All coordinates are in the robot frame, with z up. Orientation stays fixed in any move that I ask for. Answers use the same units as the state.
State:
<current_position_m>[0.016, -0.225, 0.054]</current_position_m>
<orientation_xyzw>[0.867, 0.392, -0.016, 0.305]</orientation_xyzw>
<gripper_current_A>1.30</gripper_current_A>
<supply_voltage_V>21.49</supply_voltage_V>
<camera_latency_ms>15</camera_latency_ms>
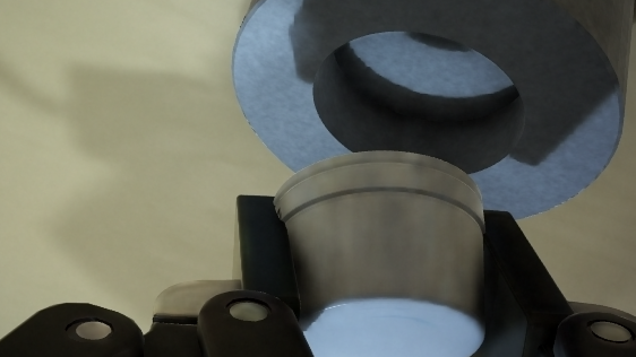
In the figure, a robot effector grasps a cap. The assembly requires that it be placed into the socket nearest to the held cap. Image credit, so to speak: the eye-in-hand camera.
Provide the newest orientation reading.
[0.867, 0.392, -0.016, 0.305]
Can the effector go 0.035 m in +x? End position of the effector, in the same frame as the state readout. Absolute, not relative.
[0.051, -0.225, 0.054]
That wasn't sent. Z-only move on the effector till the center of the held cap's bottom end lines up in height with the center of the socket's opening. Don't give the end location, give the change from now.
[0.000, 0.000, -0.021]
